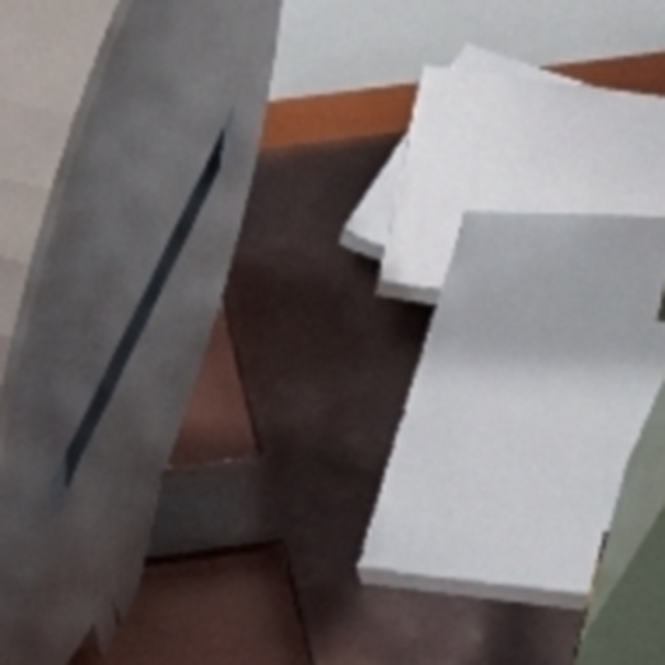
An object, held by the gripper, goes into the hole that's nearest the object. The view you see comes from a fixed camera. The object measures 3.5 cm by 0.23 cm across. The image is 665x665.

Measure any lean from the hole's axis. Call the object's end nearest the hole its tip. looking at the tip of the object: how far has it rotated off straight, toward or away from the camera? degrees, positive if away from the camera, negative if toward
+10°

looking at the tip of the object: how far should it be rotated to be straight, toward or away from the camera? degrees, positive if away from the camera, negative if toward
-10°

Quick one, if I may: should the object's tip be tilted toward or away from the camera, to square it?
Toward

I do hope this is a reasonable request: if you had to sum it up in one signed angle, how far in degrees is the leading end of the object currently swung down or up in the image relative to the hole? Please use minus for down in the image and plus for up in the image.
-11°

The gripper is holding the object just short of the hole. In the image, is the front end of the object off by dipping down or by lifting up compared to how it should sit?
down

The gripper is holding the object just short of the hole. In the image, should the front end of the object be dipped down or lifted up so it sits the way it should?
up

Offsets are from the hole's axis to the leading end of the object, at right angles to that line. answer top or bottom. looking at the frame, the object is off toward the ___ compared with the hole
bottom
